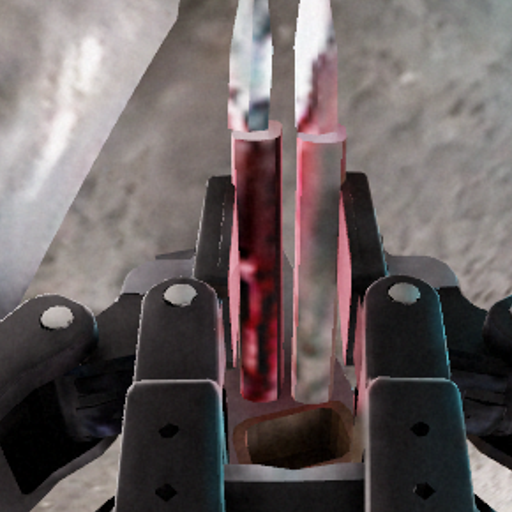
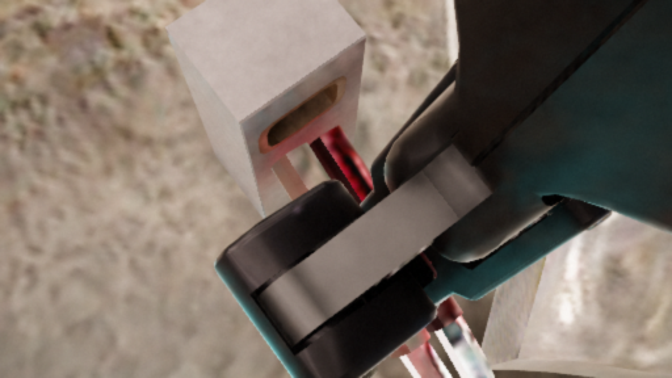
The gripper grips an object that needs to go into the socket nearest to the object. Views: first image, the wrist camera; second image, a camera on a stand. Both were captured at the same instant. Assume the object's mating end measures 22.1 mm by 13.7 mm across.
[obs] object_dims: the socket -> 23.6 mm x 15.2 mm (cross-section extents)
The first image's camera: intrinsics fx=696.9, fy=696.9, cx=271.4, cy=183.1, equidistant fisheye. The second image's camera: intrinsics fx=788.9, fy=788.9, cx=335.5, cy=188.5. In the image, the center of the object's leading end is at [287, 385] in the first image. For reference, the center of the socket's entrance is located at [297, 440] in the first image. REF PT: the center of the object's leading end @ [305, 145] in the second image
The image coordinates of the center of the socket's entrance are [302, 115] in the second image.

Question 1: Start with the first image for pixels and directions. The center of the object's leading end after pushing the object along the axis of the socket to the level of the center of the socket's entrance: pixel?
[287, 393]
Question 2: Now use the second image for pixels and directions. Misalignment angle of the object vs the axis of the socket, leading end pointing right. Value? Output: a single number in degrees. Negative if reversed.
+6
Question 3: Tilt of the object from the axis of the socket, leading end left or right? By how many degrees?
Right, 6 degrees
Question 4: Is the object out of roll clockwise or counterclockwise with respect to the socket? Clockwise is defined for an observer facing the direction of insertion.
Clockwise
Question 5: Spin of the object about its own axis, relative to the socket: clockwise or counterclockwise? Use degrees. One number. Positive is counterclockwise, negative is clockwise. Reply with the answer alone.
-18
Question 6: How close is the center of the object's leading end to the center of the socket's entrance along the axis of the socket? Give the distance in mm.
3.0 mm
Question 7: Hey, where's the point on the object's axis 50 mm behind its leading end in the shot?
[400, 294]
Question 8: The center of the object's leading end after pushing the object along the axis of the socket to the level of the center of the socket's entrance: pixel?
[298, 137]
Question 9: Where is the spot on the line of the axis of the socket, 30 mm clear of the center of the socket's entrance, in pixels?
[371, 201]
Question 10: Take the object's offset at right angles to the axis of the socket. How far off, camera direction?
13.5 mm too far from the camera.
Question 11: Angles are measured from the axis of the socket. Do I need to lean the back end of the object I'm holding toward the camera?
Yes.
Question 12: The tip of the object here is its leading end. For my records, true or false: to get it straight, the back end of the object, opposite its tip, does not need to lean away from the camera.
True
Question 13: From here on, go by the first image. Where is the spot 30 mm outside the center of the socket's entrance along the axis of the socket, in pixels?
[300, 353]
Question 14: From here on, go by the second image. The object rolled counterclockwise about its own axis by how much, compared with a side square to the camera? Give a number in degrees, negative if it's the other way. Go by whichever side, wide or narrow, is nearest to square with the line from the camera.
-28
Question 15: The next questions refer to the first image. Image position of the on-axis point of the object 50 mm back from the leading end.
[289, 193]
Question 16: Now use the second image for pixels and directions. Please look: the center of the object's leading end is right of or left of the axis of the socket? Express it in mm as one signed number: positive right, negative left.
-4.7
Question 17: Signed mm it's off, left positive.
4.7 mm
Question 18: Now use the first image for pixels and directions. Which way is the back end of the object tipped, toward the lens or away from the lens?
Away from the lens
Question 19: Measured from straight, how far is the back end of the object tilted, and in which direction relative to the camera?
12°, away from the camera
